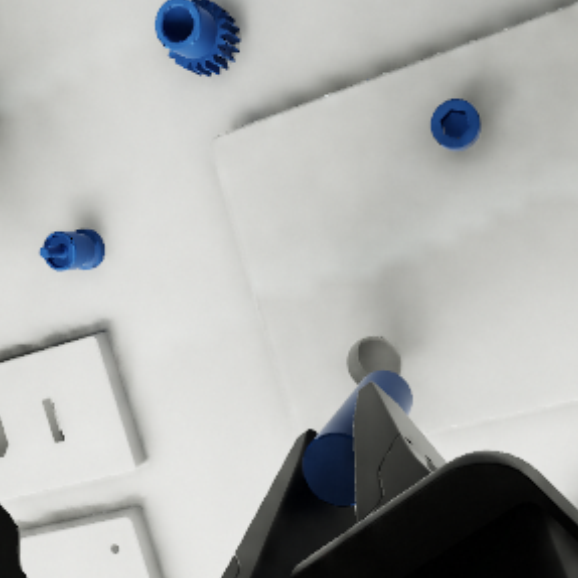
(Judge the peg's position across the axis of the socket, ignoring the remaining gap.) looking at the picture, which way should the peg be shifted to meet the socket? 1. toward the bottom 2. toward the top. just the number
2
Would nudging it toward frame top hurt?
No
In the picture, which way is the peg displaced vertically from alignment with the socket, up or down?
Down
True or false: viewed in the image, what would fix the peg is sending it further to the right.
False
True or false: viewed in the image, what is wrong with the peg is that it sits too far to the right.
True
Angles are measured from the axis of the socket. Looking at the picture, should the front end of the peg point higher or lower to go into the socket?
lower
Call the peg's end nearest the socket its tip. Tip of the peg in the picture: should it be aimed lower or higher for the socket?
lower
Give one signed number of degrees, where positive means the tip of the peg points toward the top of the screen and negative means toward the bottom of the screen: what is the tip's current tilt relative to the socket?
2
